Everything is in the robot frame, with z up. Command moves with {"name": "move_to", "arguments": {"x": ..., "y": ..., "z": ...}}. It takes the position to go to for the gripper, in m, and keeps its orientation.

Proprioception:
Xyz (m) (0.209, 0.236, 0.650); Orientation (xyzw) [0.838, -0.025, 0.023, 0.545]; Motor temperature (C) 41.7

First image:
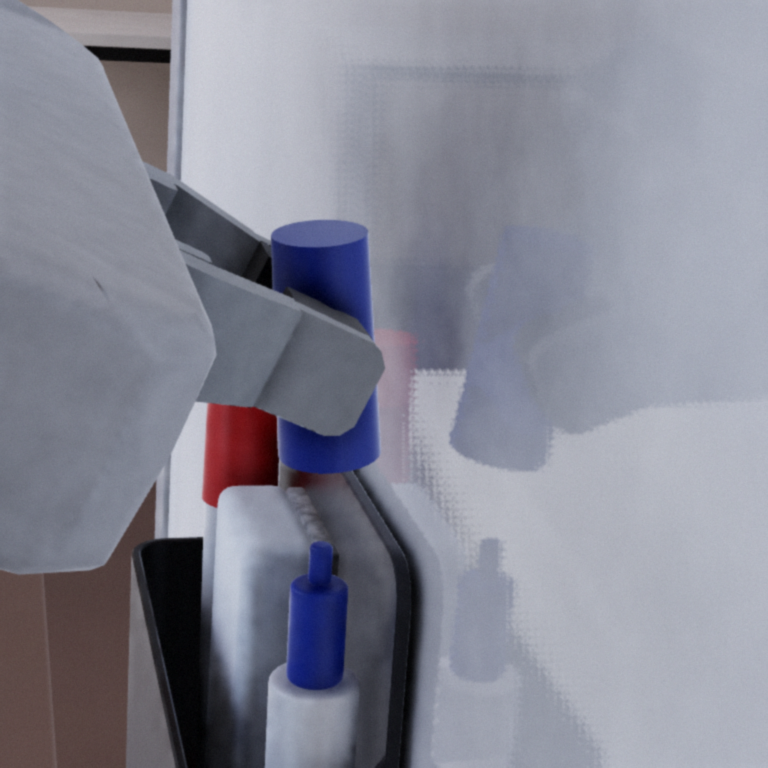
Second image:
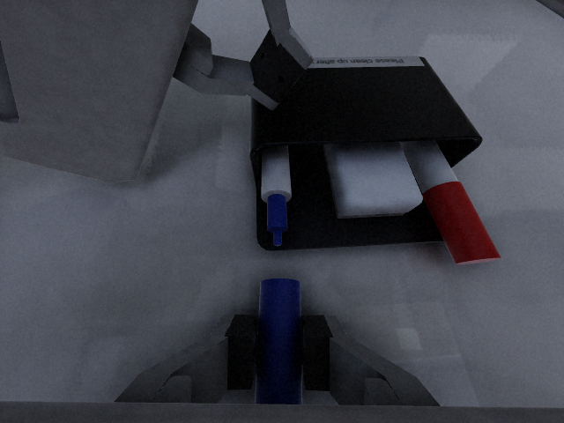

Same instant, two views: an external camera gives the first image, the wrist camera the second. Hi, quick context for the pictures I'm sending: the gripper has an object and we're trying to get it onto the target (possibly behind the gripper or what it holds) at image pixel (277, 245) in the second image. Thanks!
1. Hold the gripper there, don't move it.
{"name": "move_to", "arguments": {"x": 0.209, "y": 0.236, "z": 0.650}}
